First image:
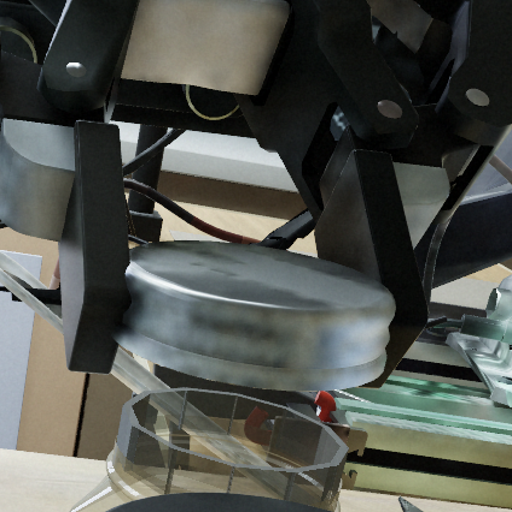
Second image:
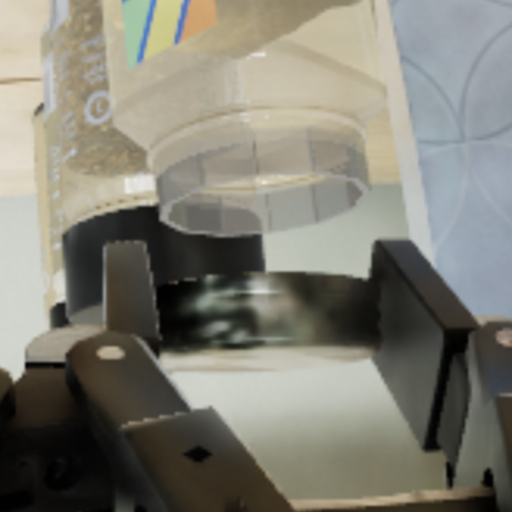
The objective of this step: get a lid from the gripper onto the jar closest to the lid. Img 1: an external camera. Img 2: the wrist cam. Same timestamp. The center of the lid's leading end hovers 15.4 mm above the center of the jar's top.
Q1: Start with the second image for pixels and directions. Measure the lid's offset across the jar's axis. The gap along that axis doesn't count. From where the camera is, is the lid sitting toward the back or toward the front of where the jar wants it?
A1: back
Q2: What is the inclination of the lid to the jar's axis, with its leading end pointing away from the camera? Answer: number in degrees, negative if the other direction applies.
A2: -1.2
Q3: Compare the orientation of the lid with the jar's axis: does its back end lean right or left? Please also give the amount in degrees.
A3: 3.5 degrees left
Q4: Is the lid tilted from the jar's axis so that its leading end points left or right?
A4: right
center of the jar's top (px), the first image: (235, 425)
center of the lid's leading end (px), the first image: (244, 342)
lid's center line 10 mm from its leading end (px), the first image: (254, 281)
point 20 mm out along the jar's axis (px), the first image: (259, 311)
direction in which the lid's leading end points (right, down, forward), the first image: [-0.12, 0.92, 0.38]
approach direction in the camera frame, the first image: [-0.17, 0.93, 0.34]
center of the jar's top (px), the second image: (264, 206)
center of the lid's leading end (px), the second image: (257, 296)
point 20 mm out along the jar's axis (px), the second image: (277, 316)
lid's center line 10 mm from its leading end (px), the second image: (260, 351)
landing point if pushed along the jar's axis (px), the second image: (248, 213)
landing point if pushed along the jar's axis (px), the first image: (225, 431)
